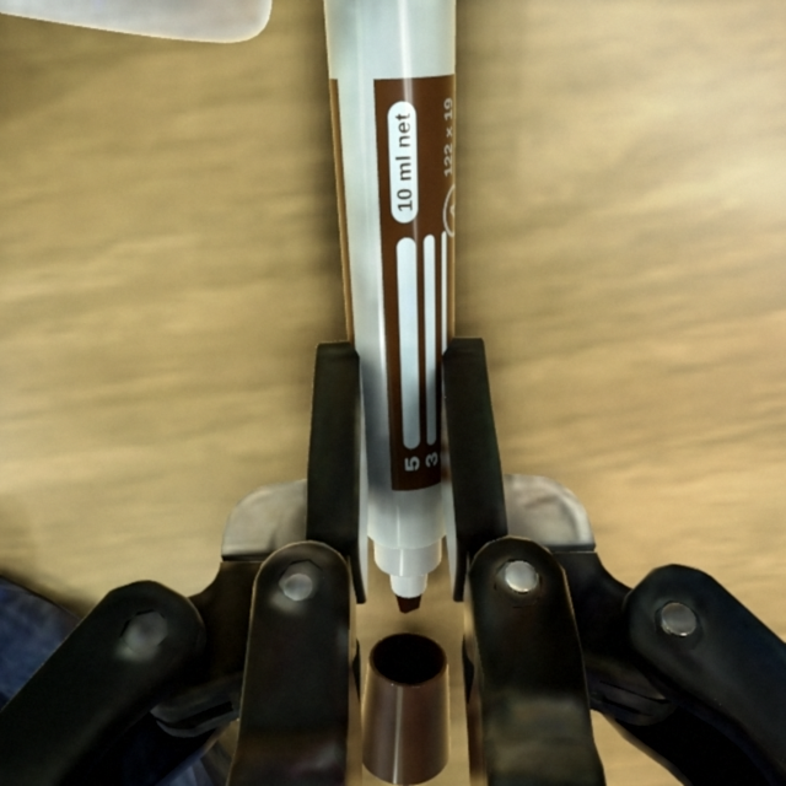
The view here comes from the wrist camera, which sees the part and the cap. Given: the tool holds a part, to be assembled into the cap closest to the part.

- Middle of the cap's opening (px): (408, 657)
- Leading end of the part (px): (411, 612)
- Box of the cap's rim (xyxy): [372, 634, 444, 683]
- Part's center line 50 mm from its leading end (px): (403, 376)
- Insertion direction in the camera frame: [-0.03, 0.92, 0.38]
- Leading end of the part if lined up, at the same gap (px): (409, 625)
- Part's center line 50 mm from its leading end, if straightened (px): (423, 372)

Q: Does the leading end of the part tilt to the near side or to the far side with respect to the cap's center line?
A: Far side

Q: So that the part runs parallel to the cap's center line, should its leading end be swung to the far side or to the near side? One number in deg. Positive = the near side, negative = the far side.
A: 2

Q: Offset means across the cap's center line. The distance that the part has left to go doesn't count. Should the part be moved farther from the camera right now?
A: No

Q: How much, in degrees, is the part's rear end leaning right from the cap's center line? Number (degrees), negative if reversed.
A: -4
